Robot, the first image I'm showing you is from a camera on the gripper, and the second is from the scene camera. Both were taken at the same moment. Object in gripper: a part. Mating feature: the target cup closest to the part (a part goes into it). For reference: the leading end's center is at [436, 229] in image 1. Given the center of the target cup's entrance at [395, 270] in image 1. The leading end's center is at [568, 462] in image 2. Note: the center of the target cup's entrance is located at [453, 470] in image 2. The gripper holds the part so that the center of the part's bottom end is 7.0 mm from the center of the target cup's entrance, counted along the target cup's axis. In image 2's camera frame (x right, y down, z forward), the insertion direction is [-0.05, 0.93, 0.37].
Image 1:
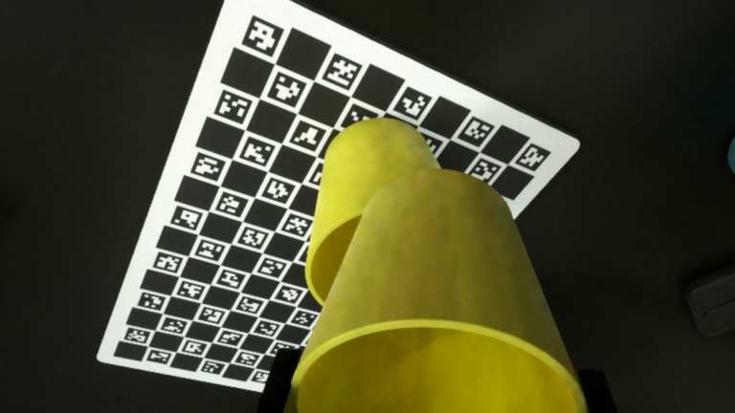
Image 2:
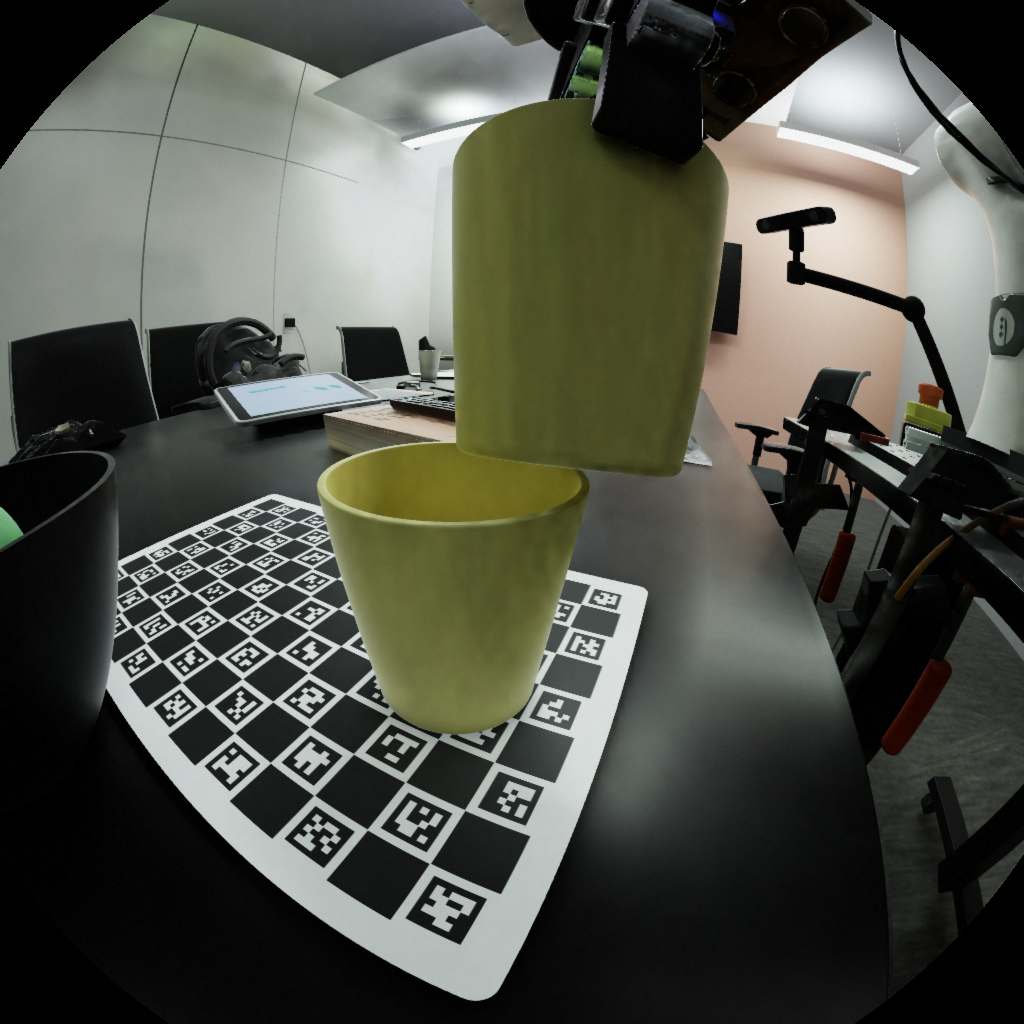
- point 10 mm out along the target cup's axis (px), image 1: [398, 288]
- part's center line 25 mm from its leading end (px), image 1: [435, 274]
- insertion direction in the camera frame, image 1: [-0.09, -0.65, 0.75]
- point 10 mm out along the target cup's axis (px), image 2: [453, 436]
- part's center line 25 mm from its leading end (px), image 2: [577, 367]
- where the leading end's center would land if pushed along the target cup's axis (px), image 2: [565, 488]
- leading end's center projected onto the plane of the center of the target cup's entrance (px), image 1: [433, 217]
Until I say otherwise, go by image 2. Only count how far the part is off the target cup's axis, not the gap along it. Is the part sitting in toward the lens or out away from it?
in
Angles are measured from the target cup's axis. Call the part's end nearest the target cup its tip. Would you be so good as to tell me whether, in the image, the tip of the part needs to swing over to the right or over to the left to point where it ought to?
It needs to swing 2.7° over to the right.
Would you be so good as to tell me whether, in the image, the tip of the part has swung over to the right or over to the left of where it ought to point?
It has swung 2.7° over to the left.
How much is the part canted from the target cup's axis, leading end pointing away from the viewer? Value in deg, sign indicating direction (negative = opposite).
-12.0
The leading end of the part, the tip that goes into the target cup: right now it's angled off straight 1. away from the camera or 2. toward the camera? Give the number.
2
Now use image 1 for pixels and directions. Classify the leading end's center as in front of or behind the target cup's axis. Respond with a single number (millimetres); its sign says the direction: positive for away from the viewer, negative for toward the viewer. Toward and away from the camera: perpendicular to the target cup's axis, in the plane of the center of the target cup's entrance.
-26
